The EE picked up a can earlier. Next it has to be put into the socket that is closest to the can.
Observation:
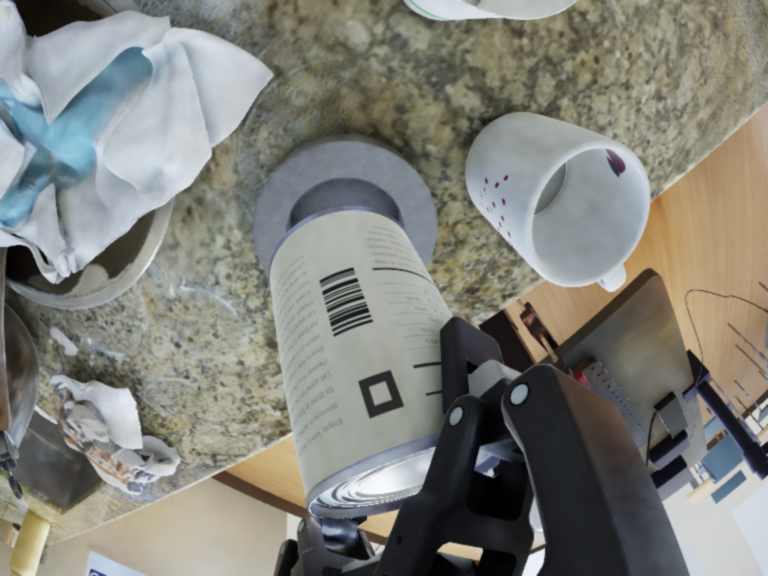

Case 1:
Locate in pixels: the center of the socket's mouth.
[345, 235]
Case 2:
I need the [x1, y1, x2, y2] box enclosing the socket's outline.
[286, 177, 404, 285]
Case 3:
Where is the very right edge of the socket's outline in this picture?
[404, 233]
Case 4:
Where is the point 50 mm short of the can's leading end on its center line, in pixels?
[367, 346]
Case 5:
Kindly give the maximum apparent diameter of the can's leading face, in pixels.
146 px
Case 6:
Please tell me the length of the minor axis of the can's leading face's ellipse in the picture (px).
109 px
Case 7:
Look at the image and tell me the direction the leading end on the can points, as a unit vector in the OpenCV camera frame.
[-0.29, -0.68, 0.68]
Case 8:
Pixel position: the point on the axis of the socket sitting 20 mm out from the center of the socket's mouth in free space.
[345, 248]
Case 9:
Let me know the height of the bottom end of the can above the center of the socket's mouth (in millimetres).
62 mm
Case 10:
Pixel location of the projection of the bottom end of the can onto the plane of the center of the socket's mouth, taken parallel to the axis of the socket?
[341, 223]
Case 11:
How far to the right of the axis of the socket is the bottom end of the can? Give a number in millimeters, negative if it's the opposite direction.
-2
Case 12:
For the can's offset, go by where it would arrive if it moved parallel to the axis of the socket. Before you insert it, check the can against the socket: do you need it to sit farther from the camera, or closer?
Farther
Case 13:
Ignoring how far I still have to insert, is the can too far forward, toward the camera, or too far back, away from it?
It's too far forward.
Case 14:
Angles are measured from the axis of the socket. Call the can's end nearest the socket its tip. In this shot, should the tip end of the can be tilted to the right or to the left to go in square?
It should be tilted to the right.
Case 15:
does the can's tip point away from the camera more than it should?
no
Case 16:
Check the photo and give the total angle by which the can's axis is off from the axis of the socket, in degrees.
16.3°
